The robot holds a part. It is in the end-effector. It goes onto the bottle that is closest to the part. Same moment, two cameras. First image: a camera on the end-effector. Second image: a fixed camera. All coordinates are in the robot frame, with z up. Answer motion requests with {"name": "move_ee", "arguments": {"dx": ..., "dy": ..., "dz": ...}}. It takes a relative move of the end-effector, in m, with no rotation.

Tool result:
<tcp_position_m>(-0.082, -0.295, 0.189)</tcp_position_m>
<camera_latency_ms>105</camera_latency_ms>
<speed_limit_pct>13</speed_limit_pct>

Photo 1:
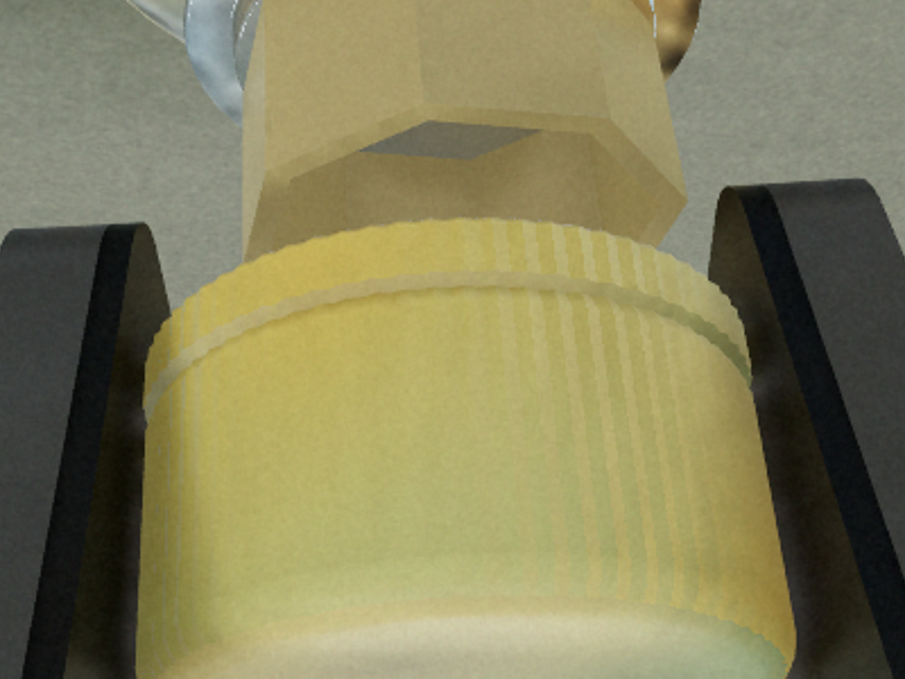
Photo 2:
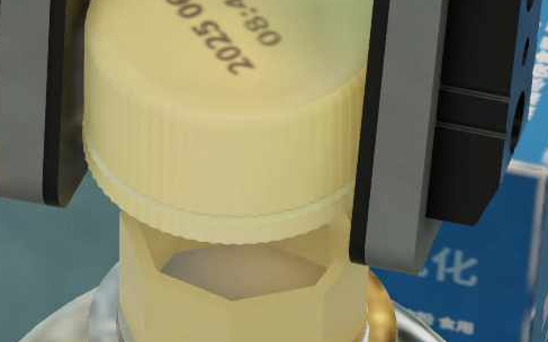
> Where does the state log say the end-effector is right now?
(-0.082, -0.295, 0.189)

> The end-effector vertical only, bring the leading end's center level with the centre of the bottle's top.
{"name": "move_ee", "arguments": {"dx": 0.000, "dy": 0.000, "dz": -0.009}}
